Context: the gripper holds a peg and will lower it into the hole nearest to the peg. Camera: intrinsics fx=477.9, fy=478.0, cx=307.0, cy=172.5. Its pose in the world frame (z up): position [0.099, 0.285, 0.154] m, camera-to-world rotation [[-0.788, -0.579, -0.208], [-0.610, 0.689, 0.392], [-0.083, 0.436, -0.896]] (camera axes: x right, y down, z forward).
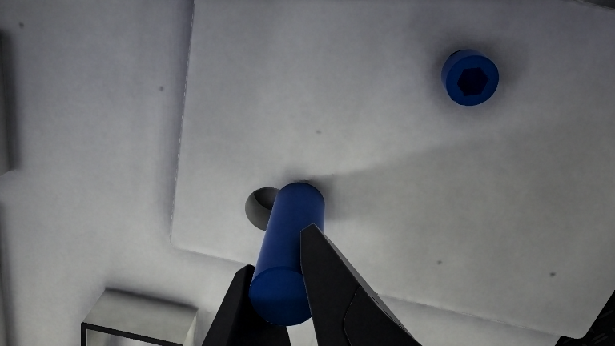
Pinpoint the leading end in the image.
(299, 204)

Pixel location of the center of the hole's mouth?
(270, 210)

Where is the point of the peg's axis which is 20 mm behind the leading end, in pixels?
(294, 235)

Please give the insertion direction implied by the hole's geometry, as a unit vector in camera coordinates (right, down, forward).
[0.08, -0.44, 0.90]

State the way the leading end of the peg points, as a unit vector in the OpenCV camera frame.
[0.06, -0.37, 0.93]

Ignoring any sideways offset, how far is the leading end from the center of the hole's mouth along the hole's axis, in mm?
2 mm

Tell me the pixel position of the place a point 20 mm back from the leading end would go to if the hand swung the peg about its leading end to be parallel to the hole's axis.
(292, 239)

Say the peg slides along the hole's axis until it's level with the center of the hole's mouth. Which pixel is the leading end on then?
(300, 202)

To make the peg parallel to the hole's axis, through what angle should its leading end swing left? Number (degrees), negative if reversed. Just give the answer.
0

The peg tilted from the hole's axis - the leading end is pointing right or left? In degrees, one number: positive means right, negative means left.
0

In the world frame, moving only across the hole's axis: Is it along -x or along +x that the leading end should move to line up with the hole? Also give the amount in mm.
6 mm +x

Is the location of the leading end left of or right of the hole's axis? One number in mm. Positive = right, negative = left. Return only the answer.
9

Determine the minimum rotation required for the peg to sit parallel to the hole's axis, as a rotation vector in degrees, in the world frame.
[-4, -2, 0]

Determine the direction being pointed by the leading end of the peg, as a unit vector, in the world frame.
[-0.03, 0.08, -1.00]

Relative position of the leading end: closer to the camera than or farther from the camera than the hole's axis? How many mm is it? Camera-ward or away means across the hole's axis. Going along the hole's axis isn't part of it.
6 mm closer

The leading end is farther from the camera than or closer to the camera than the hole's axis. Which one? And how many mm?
6 mm closer

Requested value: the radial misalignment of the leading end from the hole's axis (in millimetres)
10
